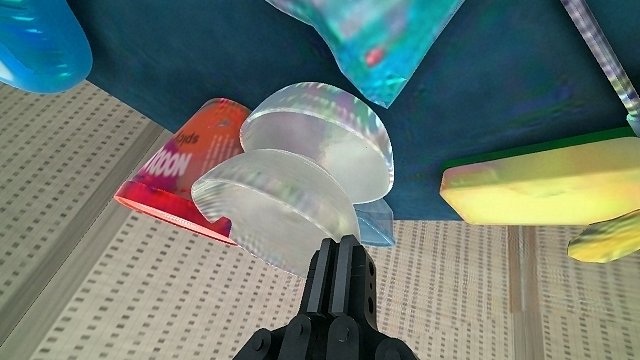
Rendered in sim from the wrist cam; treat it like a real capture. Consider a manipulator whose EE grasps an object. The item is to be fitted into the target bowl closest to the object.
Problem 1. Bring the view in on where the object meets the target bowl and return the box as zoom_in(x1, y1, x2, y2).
zoom_in(160, 50, 460, 350)
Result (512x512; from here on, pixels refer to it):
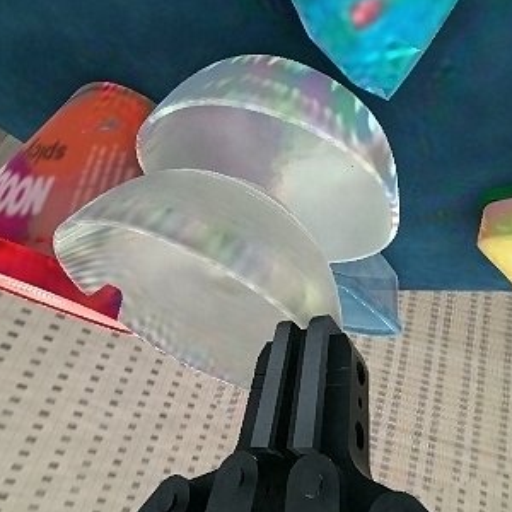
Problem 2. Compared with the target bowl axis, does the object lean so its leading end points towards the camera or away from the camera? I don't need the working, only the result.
away
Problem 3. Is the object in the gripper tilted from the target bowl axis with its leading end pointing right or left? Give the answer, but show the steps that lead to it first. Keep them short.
Leading end at (249, 222)
50 mm back along its center line: (194, 311)
If it were straight, that would be at (210, 324)
The difference has a component of 18.2 px left
At about 2.45 px/mm, that's 18.2 / 2.45 = 7.4 mm
Its back end leans asin(7.4 / 50) = 9° that way, so its leading end points right
Final answer: right
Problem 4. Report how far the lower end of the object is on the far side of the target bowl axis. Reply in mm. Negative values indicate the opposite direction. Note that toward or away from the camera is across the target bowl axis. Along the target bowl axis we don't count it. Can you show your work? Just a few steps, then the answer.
Leading end at (249, 222), target bowl at (261, 201)
Gap along the axis ≈ 7.3 mm
Pushed straight in, it lands at (254, 209)
Its miss has a component of 10.0 px away from the camera
Scale that way ≈ 0.93 px/mm
Offset = 10.0 / 0.93 = 10.8 mm
Final answer: 10.8
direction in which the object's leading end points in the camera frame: [0.40, -0.71, 0.58]
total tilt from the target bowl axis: 14 degrees
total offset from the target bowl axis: 10.9 mm
